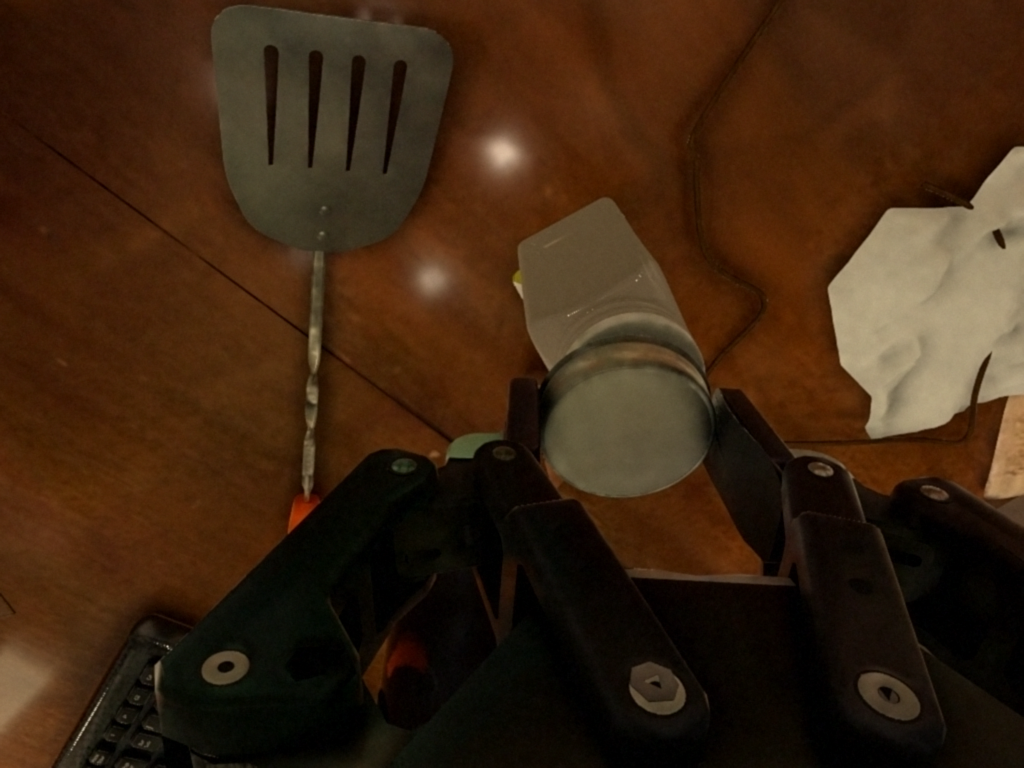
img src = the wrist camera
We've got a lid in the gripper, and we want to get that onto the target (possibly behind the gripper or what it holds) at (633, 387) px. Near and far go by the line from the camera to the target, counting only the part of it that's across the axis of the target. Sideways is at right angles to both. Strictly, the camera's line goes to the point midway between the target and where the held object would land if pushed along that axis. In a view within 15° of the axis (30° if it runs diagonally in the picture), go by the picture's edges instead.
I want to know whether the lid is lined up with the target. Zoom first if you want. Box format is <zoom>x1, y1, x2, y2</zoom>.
<zoom>480, 220, 760, 500</zoom>
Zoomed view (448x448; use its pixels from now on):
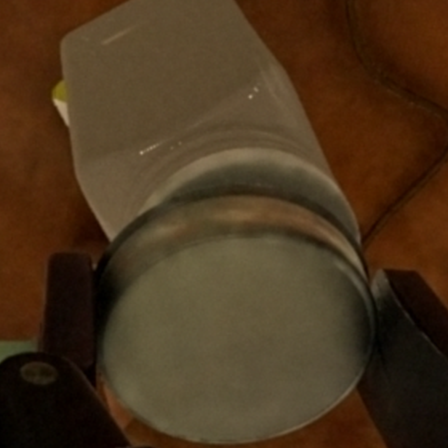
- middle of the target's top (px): (245, 268)
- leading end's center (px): (226, 301)
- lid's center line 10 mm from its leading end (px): (234, 341)
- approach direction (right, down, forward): [-0.04, -0.48, 0.88]
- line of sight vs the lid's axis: 39°
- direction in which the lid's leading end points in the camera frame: [0.02, -0.59, 0.81]
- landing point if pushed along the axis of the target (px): (217, 275)
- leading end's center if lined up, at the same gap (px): (256, 293)

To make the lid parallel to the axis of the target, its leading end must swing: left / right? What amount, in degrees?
left, 6°

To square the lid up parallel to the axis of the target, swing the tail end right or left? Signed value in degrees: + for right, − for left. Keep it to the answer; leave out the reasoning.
6

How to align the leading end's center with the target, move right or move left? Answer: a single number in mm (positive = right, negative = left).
4.8

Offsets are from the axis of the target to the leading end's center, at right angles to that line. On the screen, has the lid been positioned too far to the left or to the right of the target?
It has been positioned too far to the left.

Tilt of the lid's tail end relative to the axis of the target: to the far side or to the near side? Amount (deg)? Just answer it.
far side, 5°
